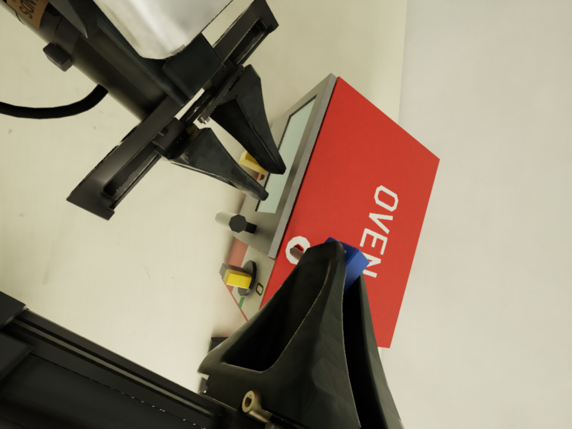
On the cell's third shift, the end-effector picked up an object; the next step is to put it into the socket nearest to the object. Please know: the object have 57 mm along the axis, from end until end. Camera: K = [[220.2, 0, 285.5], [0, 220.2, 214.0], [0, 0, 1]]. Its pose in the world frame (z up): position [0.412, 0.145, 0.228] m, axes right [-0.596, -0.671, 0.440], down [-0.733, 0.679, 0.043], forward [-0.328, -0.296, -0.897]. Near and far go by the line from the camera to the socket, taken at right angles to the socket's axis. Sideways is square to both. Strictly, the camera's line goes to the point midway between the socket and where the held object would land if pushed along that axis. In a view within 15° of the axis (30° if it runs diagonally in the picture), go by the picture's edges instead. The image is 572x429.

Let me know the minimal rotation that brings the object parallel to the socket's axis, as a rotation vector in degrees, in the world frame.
[7, 1, 0]
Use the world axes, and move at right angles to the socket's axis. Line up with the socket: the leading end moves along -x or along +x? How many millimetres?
-x, 6 mm
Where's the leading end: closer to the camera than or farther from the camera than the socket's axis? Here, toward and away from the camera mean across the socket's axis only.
closer
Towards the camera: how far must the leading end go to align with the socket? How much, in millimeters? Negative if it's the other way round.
-8
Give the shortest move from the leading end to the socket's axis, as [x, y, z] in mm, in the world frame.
[-6.5, -4.3, 0.0]
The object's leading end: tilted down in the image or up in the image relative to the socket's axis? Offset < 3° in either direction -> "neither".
up
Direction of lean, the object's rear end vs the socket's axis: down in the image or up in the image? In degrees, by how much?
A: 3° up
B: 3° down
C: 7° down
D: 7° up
C
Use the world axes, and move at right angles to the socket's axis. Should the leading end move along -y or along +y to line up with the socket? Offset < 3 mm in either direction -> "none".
-y
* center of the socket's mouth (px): (298,250)
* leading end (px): (291,249)
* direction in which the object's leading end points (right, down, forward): [-0.37, -0.14, 0.92]
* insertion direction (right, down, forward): [-0.44, -0.04, 0.90]
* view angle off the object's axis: 29°
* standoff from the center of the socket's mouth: 3 mm
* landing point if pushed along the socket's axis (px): (289,248)
